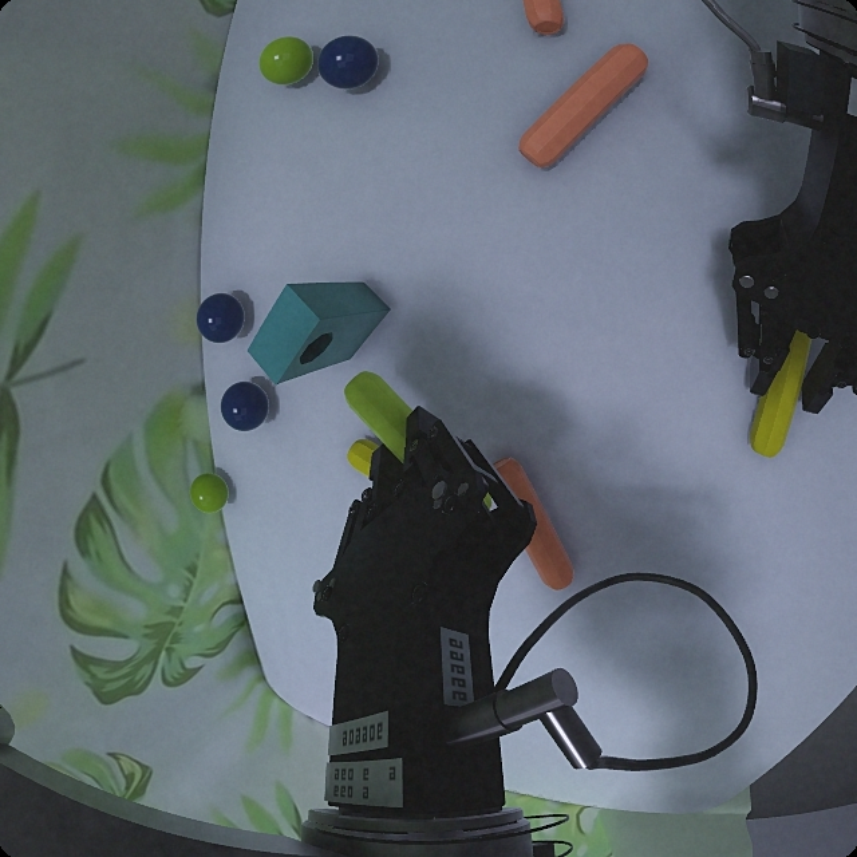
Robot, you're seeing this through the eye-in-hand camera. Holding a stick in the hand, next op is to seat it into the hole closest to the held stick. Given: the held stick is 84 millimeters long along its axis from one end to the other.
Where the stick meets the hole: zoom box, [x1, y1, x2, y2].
[260, 300, 430, 470]
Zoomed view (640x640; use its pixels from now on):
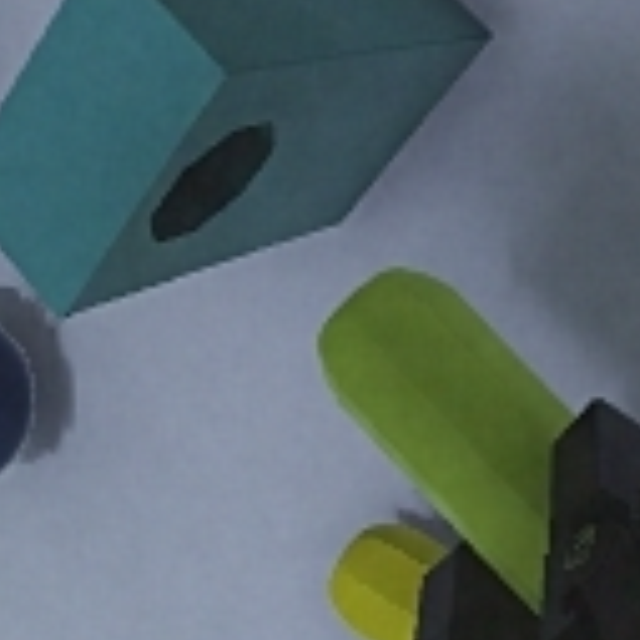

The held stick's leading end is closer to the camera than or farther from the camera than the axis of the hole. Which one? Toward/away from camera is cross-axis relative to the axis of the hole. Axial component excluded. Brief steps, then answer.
Leading end at (356, 305), hole at (213, 183)
Gap along the axis ≈ 23.2 mm
Pushed straight in, it lands at (236, 174)
Its miss has a component of 9.3 px farther from the camera
Scale that way ≈ 2.68 px/mm
Offset = 9.3 / 2.68 = 3.5 mm
Final answer: Farther

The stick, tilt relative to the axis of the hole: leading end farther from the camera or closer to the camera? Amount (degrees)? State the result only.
0°
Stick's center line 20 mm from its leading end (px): (468, 423)
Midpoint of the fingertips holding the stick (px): (562, 507)
